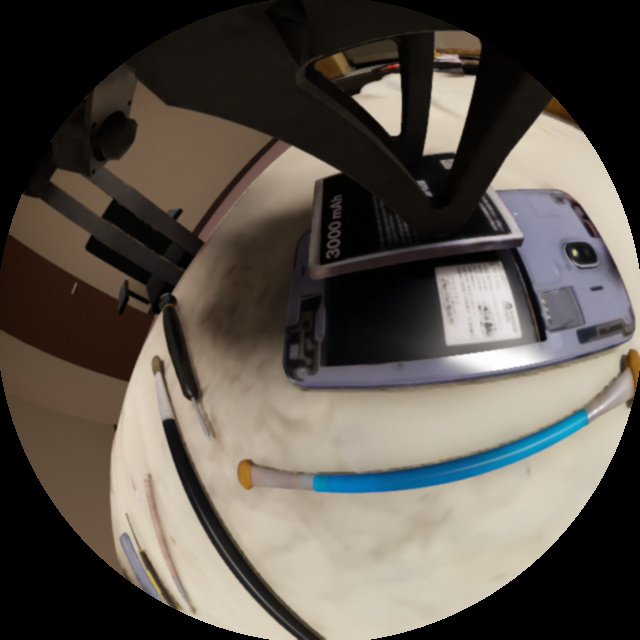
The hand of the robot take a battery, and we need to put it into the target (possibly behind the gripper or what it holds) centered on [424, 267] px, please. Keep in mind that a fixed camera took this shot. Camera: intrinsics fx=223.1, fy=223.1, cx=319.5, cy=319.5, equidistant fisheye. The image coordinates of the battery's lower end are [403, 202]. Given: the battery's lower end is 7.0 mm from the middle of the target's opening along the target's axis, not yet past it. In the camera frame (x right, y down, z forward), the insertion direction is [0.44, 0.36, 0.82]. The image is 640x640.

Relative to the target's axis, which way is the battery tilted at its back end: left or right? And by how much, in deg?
3 degrees right
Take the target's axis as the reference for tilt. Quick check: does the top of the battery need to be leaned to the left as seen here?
Yes.
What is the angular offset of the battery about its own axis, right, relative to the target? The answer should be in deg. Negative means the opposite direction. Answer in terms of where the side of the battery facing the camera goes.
+2
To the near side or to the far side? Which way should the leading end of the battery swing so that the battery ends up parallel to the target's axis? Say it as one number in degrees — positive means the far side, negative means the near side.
0
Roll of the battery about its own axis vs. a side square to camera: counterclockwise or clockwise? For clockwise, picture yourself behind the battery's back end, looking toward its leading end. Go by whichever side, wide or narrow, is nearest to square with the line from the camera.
Counterclockwise
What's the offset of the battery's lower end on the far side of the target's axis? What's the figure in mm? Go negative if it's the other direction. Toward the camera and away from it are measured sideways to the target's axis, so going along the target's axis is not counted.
+29.3
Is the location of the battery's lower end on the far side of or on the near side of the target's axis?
Far side
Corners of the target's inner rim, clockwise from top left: [327, 228], [488, 197], [548, 341], [320, 367]
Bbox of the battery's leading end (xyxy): [312, 157, 522, 281]
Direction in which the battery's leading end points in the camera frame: [0.40, 0.37, 0.84]
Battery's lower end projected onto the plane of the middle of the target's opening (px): [406, 214]
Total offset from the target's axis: 29.5 mm
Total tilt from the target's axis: 3 degrees
